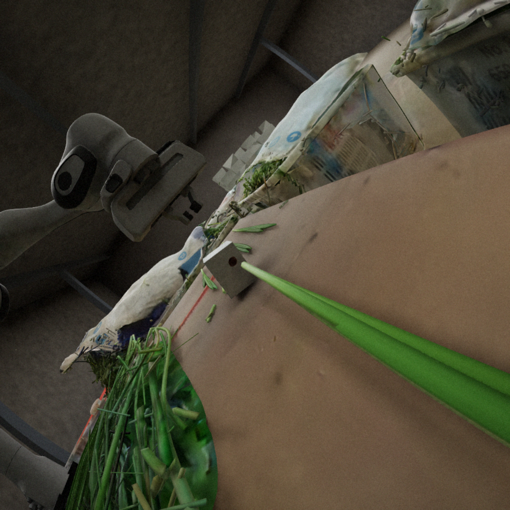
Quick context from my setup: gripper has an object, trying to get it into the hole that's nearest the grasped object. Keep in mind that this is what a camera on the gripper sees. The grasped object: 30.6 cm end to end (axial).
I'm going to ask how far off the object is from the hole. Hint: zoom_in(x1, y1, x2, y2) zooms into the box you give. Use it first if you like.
zoom_in(190, 210, 290, 310)
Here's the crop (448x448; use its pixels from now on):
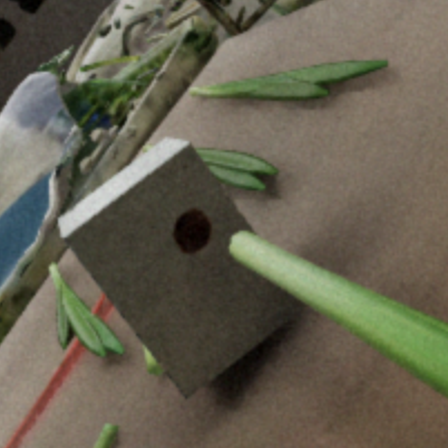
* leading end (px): (241, 245)
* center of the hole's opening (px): (192, 231)
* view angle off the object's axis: 13°
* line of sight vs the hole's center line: 10°
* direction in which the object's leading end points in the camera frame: [-0.24, -0.08, 0.97]

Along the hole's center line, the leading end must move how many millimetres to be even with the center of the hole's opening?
Unclear from nearly end-on: roughly 11 to 31 mm. A side view would help.
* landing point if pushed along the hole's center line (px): (226, 235)
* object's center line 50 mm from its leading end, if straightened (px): (323, 296)

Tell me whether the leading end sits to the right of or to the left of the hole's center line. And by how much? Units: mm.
right, 5.6 mm

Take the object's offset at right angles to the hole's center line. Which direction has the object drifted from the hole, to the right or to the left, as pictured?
It has drifted to the right.
